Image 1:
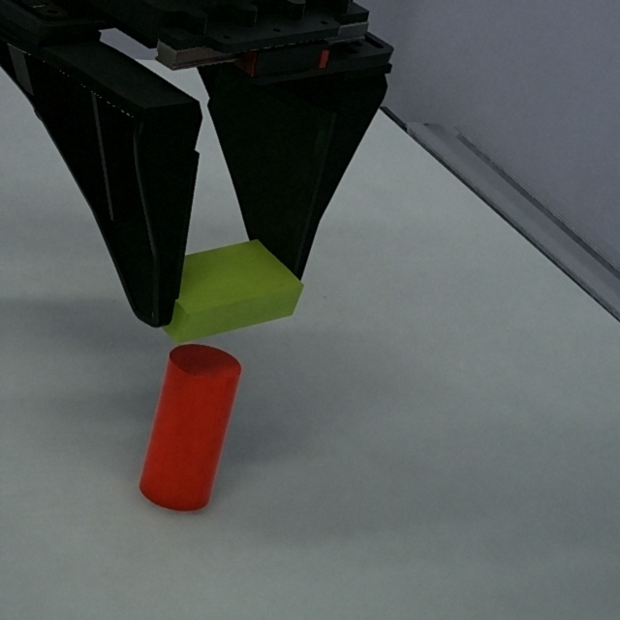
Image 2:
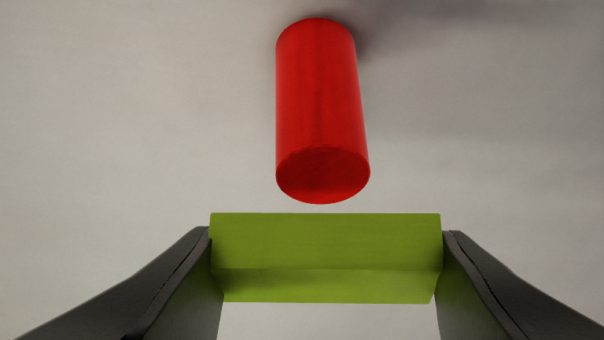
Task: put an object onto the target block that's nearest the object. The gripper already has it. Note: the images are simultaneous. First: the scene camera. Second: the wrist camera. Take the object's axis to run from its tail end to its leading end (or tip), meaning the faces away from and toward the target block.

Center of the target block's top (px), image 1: [205, 360]
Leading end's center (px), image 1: [212, 305]
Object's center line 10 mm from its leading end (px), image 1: [221, 282]
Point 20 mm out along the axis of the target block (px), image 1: [218, 306]
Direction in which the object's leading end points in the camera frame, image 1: [-0.32, 0.77, 0.56]
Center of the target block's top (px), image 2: [323, 177]
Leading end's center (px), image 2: [325, 234]
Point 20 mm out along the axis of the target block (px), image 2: [327, 242]
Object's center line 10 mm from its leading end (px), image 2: [324, 274]
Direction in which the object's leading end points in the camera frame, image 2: [0.02, -0.89, 0.46]
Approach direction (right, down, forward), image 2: [-0.03, -0.77, 0.64]
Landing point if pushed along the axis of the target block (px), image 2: [321, 171]
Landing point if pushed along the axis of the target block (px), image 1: [200, 357]
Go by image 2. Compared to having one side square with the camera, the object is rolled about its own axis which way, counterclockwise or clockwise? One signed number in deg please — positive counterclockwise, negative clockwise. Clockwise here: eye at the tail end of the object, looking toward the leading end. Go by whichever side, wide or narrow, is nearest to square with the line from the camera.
1
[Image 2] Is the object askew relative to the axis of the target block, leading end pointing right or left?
Right
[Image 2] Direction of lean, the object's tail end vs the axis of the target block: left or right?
Left
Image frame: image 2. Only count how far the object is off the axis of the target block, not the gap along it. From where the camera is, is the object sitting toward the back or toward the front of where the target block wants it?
front
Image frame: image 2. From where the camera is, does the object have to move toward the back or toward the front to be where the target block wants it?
back
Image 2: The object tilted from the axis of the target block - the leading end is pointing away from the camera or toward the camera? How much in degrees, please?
12 degrees toward
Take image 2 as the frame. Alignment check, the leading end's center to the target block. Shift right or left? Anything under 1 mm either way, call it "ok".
ok
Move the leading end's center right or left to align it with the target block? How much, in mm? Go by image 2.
0 mm
